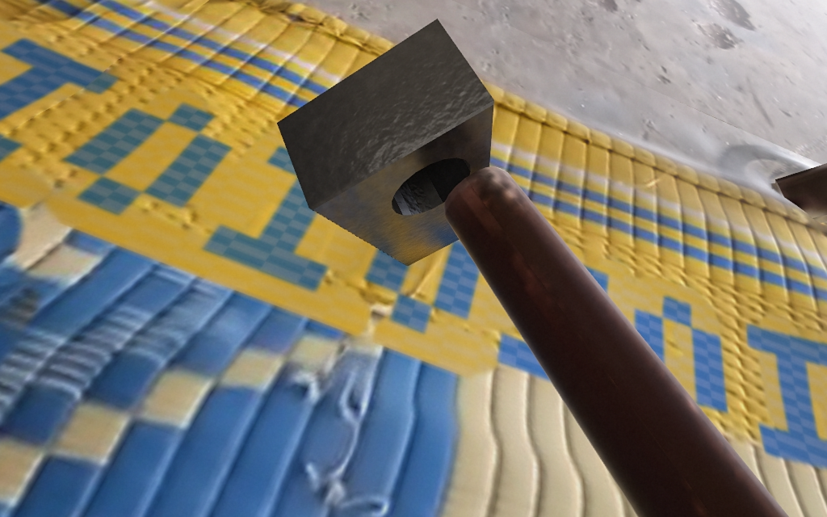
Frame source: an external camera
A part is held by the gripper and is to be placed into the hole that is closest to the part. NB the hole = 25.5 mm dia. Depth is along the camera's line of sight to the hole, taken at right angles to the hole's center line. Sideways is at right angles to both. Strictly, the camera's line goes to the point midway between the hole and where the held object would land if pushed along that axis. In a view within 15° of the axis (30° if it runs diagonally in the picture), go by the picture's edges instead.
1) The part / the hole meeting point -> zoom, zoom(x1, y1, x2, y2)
zoom(310, 47, 780, 517)
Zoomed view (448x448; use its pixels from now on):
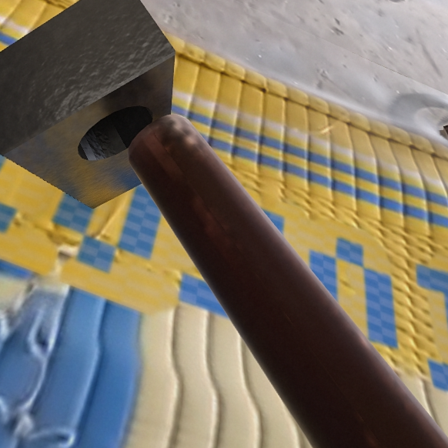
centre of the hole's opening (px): (115, 136)
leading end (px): (154, 138)
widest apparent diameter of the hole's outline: 85 px
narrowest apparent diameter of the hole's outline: 38 px
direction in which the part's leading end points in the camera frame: [-0.45, -0.82, 0.35]
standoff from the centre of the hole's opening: 5.2 mm
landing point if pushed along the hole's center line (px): (147, 125)
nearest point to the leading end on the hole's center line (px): (123, 150)
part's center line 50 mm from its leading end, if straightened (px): (244, 290)

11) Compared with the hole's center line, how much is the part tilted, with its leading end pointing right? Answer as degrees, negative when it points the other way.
-4

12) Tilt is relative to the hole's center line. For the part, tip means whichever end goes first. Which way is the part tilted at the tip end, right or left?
Left

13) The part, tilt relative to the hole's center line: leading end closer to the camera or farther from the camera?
farther

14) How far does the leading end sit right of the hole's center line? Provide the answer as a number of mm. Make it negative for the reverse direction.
10.1

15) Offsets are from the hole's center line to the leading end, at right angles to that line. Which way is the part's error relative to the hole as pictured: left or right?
Right

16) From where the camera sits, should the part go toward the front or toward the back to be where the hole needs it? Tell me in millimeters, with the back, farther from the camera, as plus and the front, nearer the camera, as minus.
-5.6 mm

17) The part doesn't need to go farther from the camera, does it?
No, it doesn't.
